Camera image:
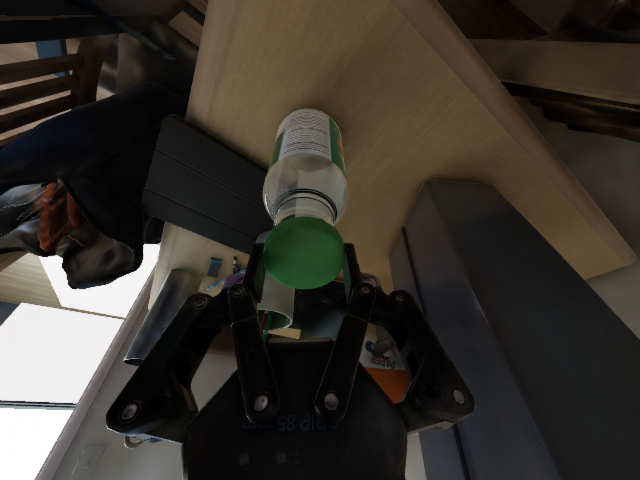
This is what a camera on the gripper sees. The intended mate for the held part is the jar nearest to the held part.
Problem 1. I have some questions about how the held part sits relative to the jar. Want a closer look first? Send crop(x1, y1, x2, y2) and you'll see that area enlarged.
crop(240, 170, 380, 310)
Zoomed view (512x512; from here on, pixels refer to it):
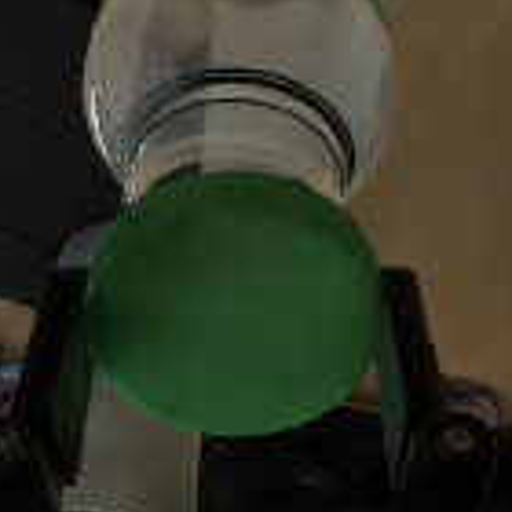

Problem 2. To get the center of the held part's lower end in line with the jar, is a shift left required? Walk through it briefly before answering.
Leading end at [236, 296], jar at [233, 233]
Gap along the axis ≈ 20.2 mm
Pushed straight on, it lands at [240, 224]
Its miss has a component of 6.3 px right
Scale that way ≈ 4.53 px/mm
Offset = 6.3 / 4.53 = 1.4 mm
Final answer: Yes

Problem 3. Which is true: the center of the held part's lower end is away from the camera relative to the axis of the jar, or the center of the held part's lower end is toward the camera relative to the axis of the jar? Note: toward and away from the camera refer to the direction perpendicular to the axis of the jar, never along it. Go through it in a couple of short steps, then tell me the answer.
Leading end at [236, 296], jar at [233, 233]
Gap along the axis ≈ 20.2 mm
Pushed straight on, it lands at [240, 224]
Its miss has a component of 9.4 px toward the camera
Scale that way ≈ 3.03 px/mm
Offset = 9.4 / 3.03 = 3.1 mm
Final answer: Toward

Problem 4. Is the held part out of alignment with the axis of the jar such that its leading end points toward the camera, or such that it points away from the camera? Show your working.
If it were straight, the held part would be seen about 53° from end-on
It's seen about 39° from end-on
Its tail end leans 53 - 39 = 14° toward the camera, so its leading end points away from the camera
Final answer: Away
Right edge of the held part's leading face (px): [380, 303]
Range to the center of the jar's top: 18.7 cm
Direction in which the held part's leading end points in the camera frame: [-0.03, -0.58, 0.81]
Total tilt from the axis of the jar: 14 degrees
